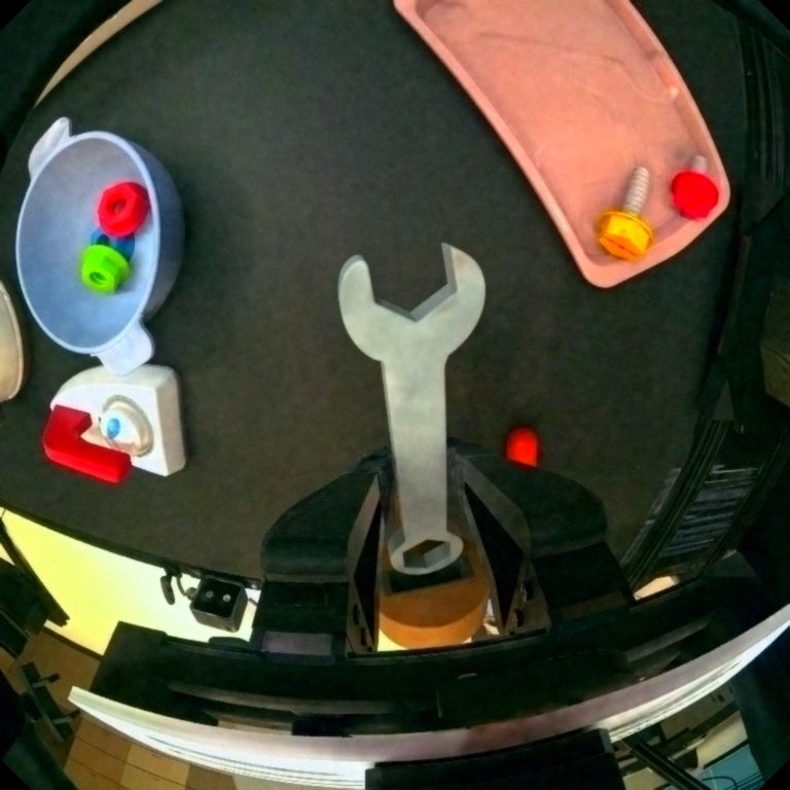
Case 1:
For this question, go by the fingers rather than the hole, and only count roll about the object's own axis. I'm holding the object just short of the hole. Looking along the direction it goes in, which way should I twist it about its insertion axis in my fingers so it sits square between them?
Clockwise
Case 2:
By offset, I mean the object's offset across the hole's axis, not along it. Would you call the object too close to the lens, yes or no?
No
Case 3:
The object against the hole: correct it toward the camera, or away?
toward the camera
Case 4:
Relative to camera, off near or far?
Far
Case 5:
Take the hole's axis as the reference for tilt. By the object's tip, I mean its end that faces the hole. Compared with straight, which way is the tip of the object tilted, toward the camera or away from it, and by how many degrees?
Away from the camera, 8°
